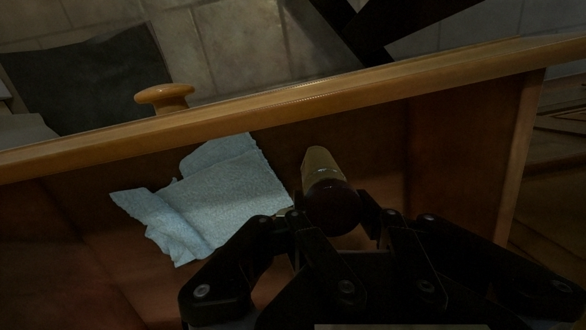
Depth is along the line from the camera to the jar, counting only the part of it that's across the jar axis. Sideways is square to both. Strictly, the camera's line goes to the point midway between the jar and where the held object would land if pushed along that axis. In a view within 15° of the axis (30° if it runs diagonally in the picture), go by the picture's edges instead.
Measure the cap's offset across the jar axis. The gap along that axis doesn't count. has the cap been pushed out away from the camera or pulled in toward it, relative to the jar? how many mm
pulled in toward the camera, 4.2 mm
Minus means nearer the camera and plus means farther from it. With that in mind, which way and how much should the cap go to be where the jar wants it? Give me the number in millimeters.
+4.2 mm
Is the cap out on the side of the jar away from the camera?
No
